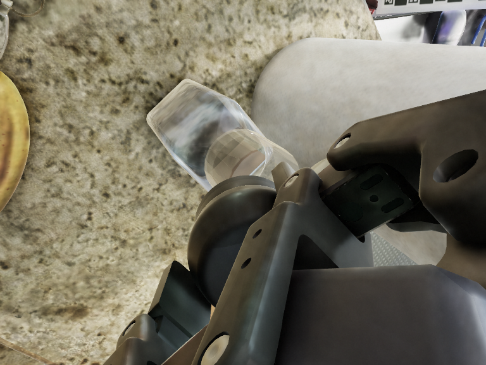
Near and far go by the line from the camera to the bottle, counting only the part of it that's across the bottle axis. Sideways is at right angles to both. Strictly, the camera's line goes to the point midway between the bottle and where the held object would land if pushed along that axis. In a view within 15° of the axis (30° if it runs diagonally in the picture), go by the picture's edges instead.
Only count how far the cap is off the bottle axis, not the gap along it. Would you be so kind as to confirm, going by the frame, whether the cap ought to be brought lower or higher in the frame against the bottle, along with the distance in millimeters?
Higher, 20 mm
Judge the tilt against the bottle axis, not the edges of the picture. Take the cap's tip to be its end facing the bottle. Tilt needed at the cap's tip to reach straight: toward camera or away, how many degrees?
Toward, 14.6°
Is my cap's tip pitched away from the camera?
Yes.
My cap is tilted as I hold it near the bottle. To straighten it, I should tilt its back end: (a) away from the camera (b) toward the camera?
a
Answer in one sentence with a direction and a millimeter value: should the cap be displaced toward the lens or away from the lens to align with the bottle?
It should be displaced 9 mm away from the lens.
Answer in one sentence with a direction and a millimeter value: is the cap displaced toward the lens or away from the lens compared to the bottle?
It is displaced 9 mm toward the lens.
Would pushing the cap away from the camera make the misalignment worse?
No
